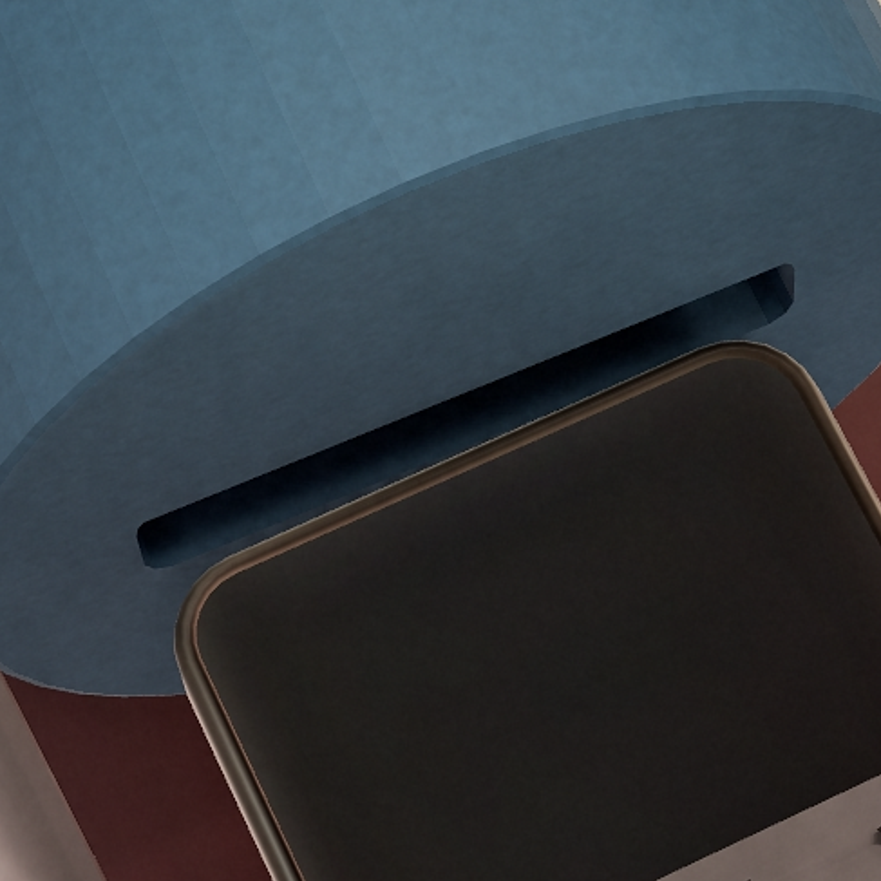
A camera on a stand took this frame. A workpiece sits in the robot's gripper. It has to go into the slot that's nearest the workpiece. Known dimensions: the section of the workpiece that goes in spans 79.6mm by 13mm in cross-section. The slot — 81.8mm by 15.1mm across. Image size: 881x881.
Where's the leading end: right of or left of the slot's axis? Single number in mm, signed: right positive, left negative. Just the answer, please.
-2.7
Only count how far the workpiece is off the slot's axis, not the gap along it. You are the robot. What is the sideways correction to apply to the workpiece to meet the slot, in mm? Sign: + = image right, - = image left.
+2.7 mm
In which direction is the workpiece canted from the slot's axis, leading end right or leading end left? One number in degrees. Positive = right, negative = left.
-2
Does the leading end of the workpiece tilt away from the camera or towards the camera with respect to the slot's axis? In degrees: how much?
Towards, 1°
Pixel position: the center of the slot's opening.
(469, 418)
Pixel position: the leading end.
(466, 465)
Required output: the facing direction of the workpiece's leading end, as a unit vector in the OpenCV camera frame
[-0.41, -0.83, 0.38]
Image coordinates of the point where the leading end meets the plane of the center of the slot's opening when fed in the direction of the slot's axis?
(447, 425)
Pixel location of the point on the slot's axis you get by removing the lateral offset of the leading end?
(488, 458)
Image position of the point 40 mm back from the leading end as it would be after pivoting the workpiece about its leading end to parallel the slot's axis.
(605, 767)
